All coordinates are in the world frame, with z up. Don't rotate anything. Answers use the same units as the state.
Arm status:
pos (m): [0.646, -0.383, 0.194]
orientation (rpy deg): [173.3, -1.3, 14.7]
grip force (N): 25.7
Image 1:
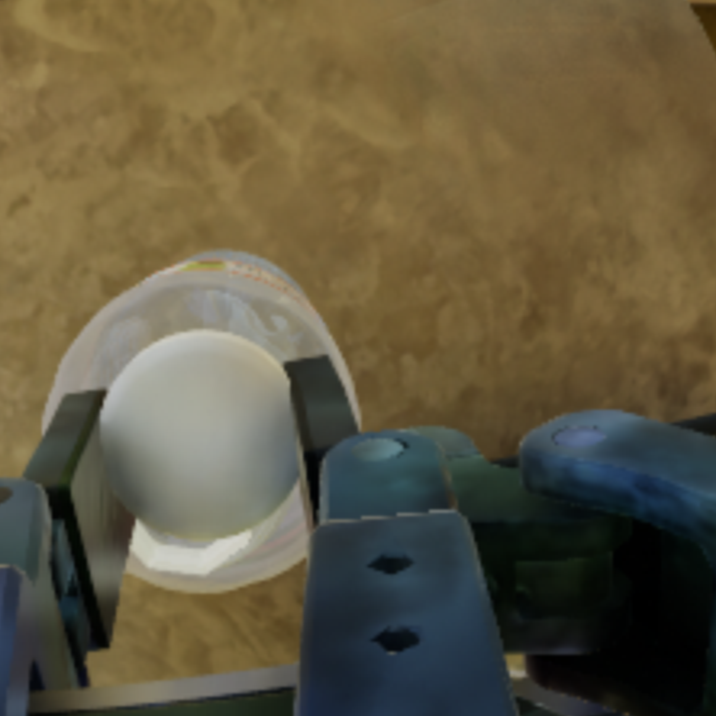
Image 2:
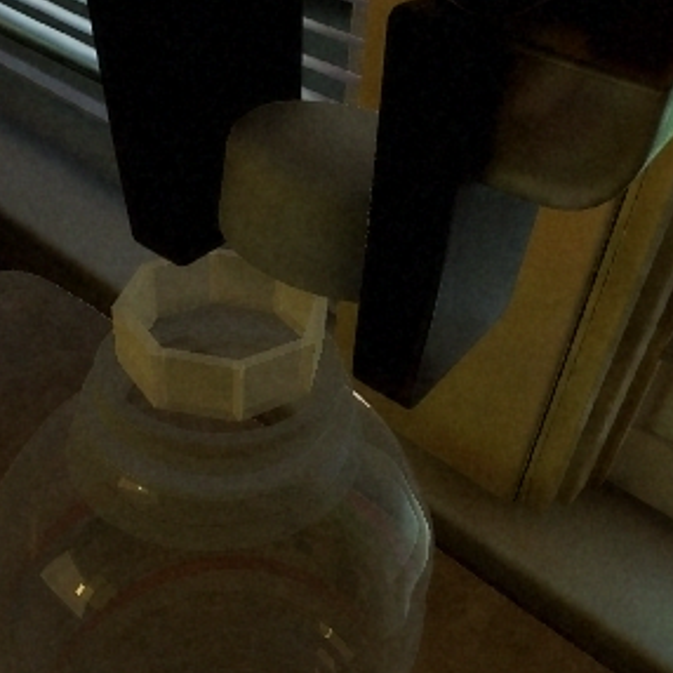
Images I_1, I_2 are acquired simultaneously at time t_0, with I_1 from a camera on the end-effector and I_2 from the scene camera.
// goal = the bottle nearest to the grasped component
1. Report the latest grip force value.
25.7 N
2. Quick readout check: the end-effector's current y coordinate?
-0.383 m
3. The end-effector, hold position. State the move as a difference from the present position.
[0.000, 0.000, 0.000]
